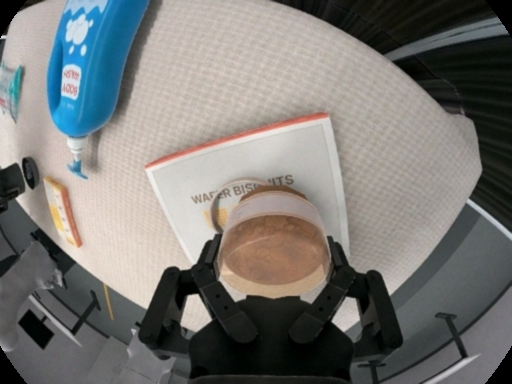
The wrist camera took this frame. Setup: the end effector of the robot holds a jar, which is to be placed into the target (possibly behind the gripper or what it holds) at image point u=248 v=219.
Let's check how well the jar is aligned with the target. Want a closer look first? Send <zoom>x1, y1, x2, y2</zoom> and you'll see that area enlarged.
<zoom>160, 70, 400, 310</zoom>
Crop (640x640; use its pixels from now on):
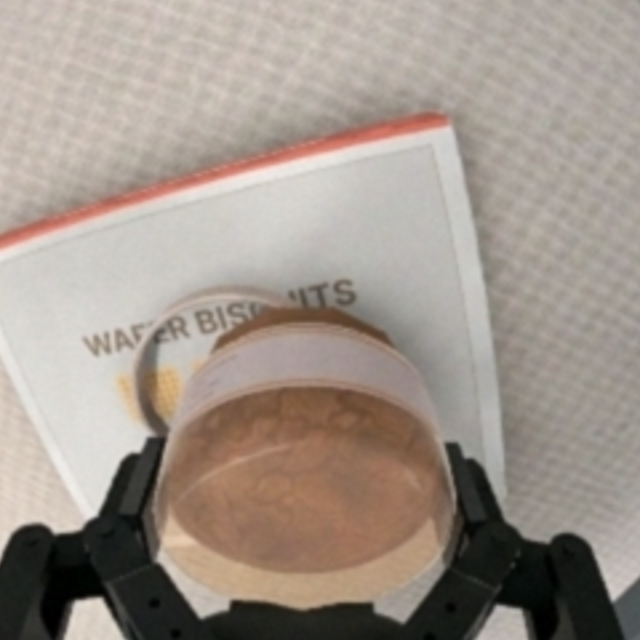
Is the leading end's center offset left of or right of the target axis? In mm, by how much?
Right, 24 mm
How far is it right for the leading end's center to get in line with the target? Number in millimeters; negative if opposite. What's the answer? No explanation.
-24
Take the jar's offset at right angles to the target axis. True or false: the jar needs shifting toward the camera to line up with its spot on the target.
False
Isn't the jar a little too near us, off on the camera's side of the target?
Yes
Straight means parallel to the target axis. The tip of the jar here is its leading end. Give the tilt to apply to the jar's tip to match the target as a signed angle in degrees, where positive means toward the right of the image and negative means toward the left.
+4°
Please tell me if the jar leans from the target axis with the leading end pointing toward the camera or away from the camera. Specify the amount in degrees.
Toward, 7°
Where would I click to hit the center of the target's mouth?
(235, 397)
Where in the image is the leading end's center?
(303, 398)
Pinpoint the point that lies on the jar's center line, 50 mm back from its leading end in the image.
(304, 511)
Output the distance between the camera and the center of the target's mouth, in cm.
20.6 cm
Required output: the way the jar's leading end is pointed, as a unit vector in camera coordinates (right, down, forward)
[0.06, -0.53, 0.84]
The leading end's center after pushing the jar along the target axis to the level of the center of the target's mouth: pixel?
(304, 386)
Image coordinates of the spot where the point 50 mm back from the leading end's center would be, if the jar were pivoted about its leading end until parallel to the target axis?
(295, 494)
